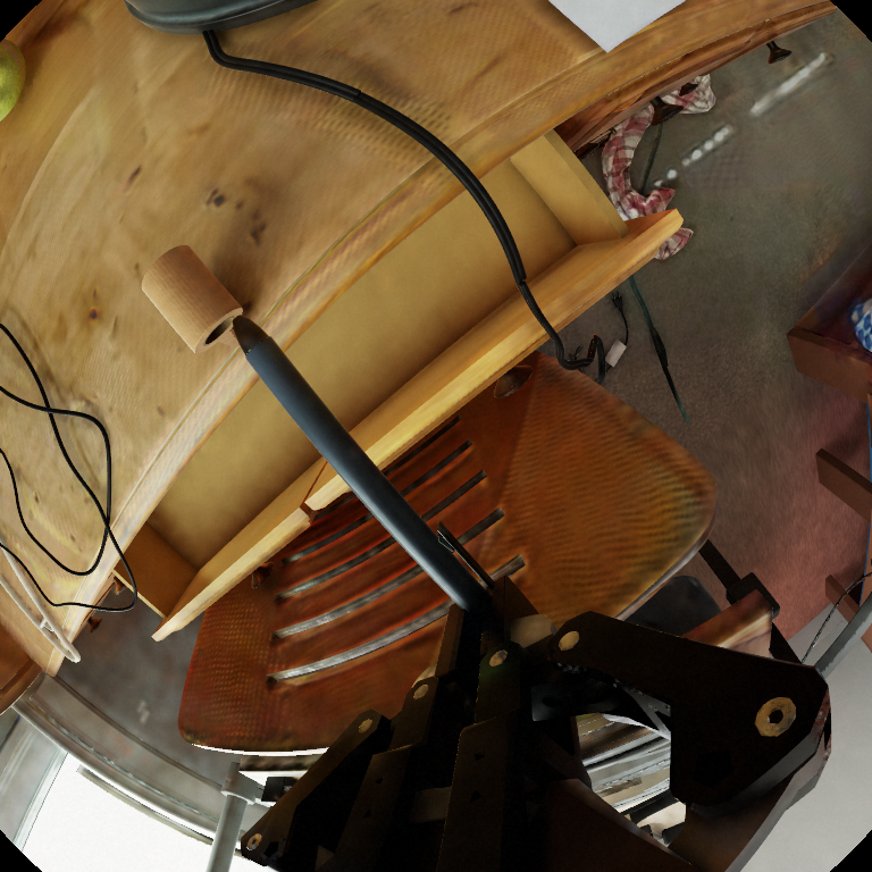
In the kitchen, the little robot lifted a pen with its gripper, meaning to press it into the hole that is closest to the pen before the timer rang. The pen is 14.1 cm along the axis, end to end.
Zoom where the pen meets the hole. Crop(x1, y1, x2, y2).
crop(150, 250, 340, 440)
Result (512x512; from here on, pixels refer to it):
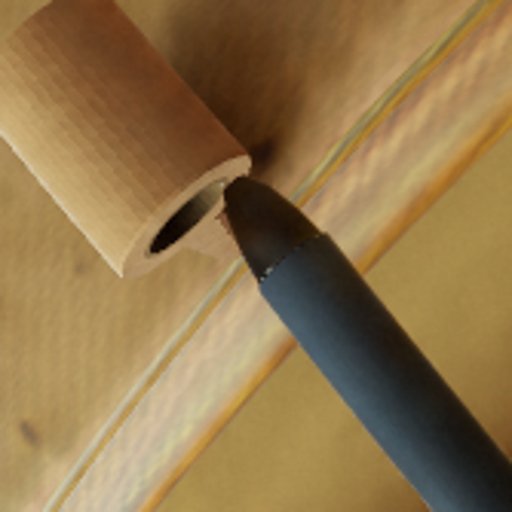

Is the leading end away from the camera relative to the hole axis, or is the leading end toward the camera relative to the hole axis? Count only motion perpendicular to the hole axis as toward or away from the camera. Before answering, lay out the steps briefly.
Leading end at [233, 182], hole at [186, 218]
Gap along the axis ≈ 2.4 mm
Pushed straight in, it lands at [220, 167]
Its miss has a component of 13.7 px toward the camera
Scale that way ≈ 2.1 px/mm
Offset = 13.7 / 2.1 = 6.5 mm
So: toward

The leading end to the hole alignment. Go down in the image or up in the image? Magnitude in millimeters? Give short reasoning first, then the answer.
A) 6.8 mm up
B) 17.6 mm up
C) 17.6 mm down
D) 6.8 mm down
Leading end at [233, 182], hole at [186, 218]
Gap along the axis ≈ 2.4 mm
Pushed straight in, it lands at [220, 167]
Its miss has a component of 58.3 px up in the image
Scale that way ≈ 8.6 px/mm
Offset = 58.3 / 8.6 = 6.8 mm
So: D

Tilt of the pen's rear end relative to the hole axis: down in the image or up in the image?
down

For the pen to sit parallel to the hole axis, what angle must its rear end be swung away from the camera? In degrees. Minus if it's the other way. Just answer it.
9

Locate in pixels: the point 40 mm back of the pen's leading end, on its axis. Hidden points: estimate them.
[443, 452]

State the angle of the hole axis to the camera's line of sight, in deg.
76°

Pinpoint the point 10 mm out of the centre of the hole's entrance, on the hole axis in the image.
[239, 277]

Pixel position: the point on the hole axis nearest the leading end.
[199, 232]

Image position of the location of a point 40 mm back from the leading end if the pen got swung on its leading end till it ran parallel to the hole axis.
[464, 433]
